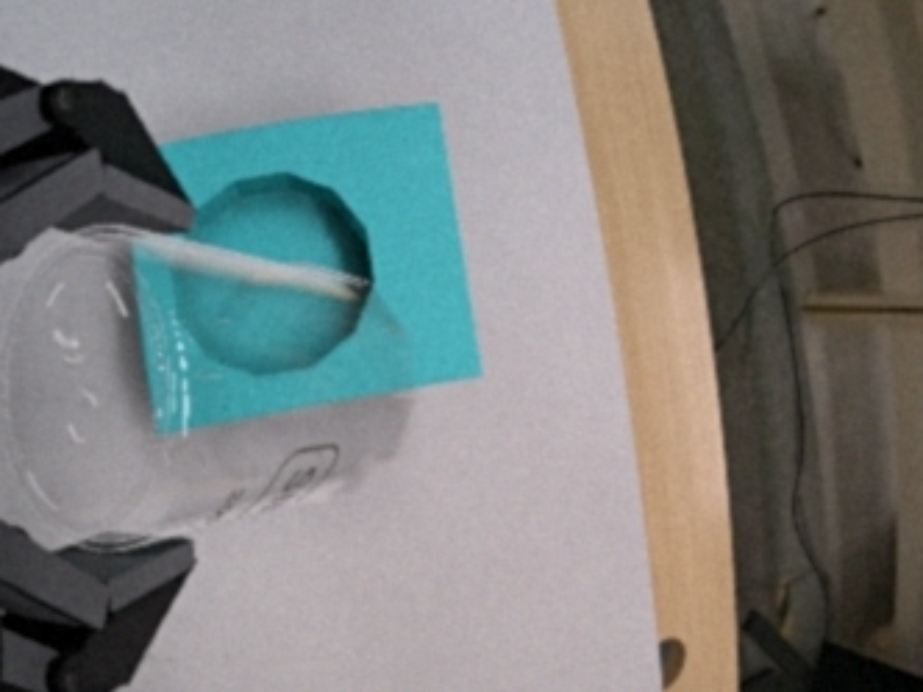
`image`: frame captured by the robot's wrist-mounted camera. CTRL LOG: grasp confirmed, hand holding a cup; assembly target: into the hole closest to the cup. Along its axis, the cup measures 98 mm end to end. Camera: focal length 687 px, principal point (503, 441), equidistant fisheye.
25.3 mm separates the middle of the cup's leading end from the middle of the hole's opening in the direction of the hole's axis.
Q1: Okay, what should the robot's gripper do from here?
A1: Tilt the cup's rear end 31° right, pivoting on its leading end. Move the cup 17.0 mm left and 42.1 mm up in the image. Then push it straight in.
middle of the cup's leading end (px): (312, 384)
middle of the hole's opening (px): (270, 271)
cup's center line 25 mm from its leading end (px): (266, 384)
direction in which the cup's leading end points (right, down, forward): [0.30, -0.08, 0.95]
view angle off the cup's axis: 33°
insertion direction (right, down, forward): [-0.23, -0.06, 0.97]
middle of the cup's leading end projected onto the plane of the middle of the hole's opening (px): (315, 385)
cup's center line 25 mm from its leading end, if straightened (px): (308, 382)
